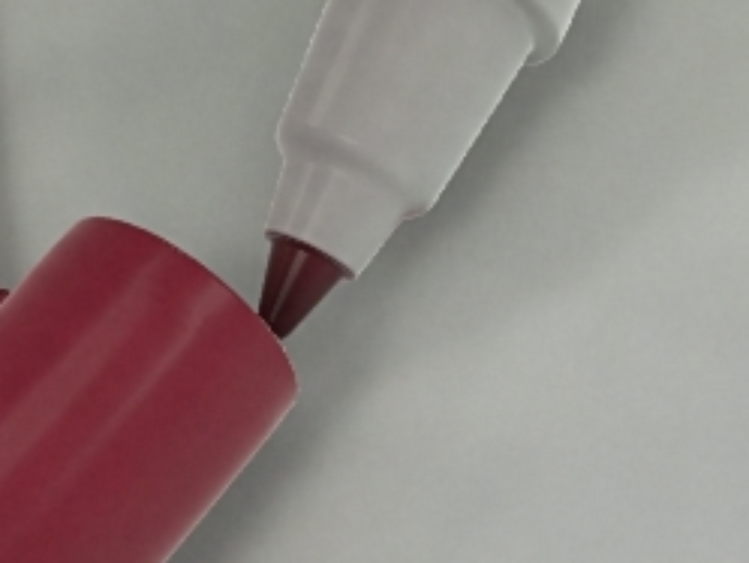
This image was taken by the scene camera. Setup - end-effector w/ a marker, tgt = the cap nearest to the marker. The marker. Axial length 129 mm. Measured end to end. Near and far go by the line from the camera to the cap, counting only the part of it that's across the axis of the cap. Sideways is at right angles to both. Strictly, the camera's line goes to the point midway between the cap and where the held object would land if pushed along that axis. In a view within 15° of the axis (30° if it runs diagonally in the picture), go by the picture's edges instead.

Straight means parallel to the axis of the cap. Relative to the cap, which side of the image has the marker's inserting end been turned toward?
Right
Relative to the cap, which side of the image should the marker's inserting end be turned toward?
Left
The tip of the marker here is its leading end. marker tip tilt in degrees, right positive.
11.0
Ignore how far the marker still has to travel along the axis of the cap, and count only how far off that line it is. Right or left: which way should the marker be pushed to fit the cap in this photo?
It should be pushed to the left.
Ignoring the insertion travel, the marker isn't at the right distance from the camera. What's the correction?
Bring it closer to the camera.
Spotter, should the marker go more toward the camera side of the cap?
Yes
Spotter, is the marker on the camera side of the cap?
No
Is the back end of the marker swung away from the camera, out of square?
No
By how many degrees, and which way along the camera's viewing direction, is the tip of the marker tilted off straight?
12.9° away from the camera
